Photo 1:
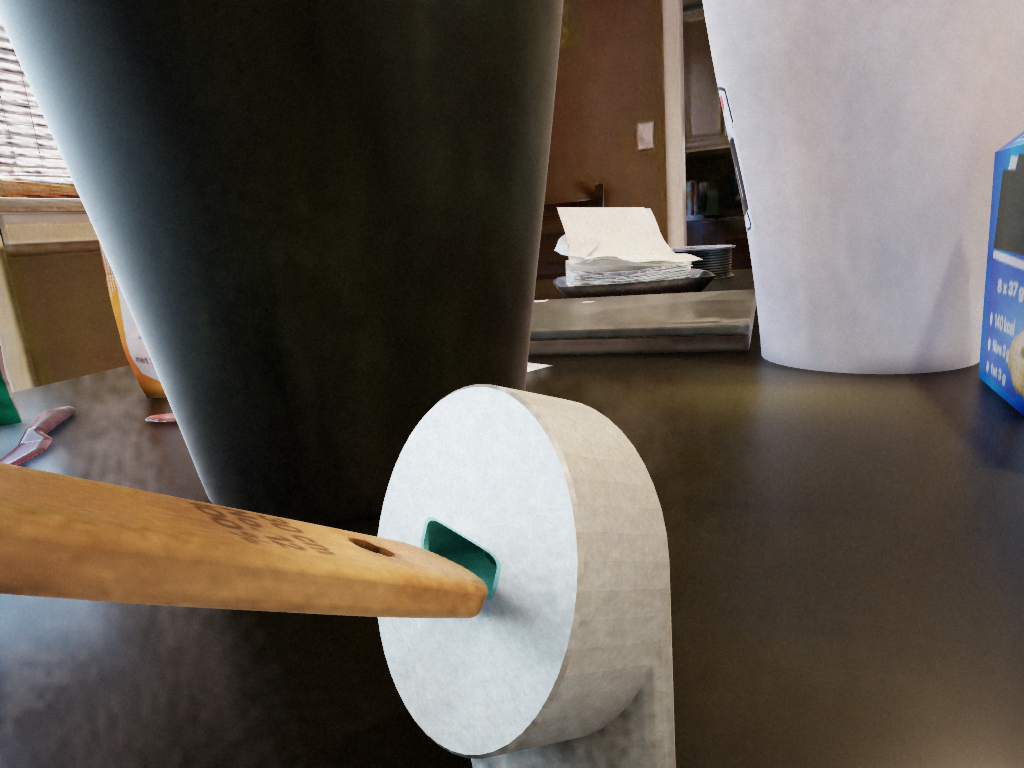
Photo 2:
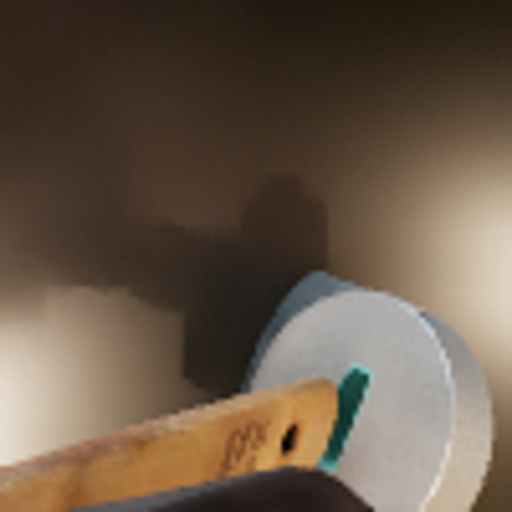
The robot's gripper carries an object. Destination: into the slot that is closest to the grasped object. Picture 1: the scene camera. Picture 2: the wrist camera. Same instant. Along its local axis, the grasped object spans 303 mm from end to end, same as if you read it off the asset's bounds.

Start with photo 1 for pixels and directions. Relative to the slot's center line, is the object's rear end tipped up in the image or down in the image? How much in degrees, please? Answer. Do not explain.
Up, 6.0 degrees

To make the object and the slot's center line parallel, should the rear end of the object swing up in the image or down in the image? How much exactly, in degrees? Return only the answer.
Down, 6.0 degrees

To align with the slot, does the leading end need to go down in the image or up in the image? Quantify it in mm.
Up, 3.8 mm

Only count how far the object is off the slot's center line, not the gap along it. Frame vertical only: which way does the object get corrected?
Toward the top

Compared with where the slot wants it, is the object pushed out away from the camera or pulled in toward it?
Pulled in

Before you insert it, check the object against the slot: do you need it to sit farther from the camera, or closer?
Farther

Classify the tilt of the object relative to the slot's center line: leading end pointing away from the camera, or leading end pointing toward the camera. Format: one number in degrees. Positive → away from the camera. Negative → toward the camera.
+18.9

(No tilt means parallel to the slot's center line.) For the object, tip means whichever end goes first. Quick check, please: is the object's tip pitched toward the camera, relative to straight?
No
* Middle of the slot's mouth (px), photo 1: [456, 558]
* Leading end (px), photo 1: [449, 581]
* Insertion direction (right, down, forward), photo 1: [0.78, 0.16, 0.60]
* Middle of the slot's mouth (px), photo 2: [341, 416]
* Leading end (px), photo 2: [323, 418]
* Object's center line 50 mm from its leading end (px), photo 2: [198, 464]
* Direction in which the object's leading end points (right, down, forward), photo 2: [0.48, 0.12, 0.87]
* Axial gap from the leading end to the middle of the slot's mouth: 1.9 mm
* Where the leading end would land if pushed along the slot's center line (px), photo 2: [327, 419]
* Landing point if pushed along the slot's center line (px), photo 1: [459, 581]
